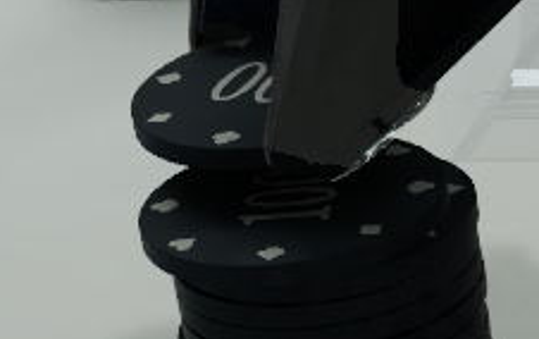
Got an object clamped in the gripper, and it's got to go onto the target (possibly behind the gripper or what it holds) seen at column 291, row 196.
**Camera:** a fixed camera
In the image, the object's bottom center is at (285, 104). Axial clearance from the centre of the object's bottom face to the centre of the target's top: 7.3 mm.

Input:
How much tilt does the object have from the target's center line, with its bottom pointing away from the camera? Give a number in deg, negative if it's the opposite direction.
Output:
1

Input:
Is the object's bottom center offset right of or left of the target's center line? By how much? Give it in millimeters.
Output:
Right, 1.1 mm

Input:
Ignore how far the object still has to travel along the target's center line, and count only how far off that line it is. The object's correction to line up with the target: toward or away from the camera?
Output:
Toward

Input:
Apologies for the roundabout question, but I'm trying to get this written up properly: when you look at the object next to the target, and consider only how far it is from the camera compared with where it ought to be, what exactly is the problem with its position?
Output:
It's too far from the camera

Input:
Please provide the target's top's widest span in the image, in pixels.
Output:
312 px

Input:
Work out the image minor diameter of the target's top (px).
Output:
124 px

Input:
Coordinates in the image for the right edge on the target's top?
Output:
(446, 170)

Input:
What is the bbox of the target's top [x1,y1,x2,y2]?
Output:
[137, 132, 446, 266]

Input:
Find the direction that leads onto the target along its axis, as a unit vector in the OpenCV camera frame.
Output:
[0.15, 0.91, 0.38]

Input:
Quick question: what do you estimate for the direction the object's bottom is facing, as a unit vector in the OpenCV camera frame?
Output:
[0.16, 0.91, 0.39]

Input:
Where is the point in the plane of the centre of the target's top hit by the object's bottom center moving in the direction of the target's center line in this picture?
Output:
(293, 157)
